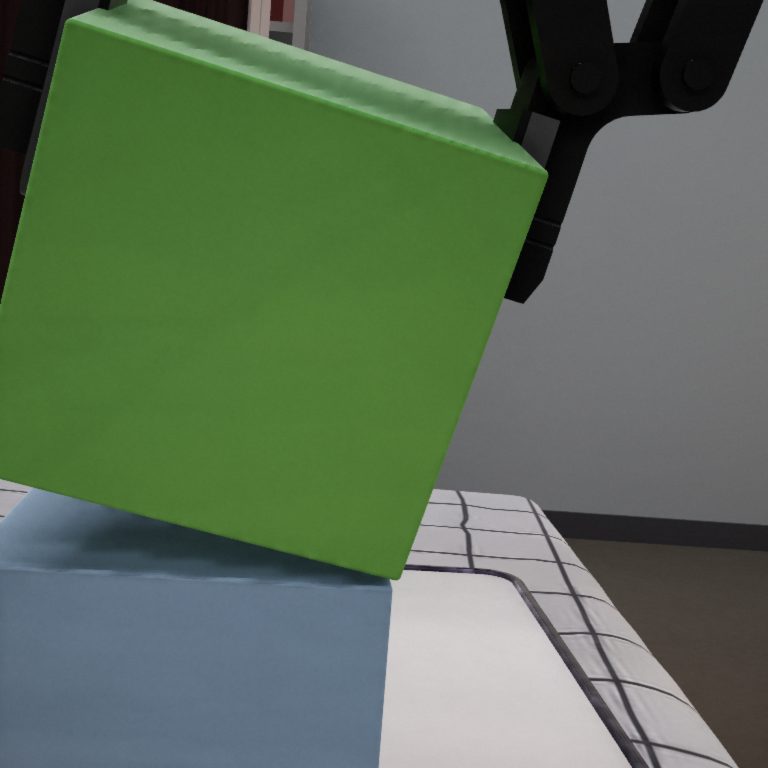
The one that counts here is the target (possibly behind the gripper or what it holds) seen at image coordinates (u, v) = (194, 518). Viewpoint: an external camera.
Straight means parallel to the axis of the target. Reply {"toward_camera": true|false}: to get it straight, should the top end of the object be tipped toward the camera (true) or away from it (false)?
{"toward_camera": false}
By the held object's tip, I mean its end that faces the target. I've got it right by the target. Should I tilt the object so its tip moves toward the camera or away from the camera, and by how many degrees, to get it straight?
Tip toward the camera, 14°
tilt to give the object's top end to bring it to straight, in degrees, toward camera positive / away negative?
-14°
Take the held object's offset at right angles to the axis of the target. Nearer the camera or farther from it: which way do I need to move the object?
Farther from it.
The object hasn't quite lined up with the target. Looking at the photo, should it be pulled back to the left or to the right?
It should be pulled back to the left.
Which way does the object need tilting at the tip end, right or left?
Right
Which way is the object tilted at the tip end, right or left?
Left
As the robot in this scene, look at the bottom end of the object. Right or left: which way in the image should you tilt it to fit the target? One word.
right
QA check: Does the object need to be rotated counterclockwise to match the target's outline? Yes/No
No
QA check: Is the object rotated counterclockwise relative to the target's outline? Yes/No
Yes
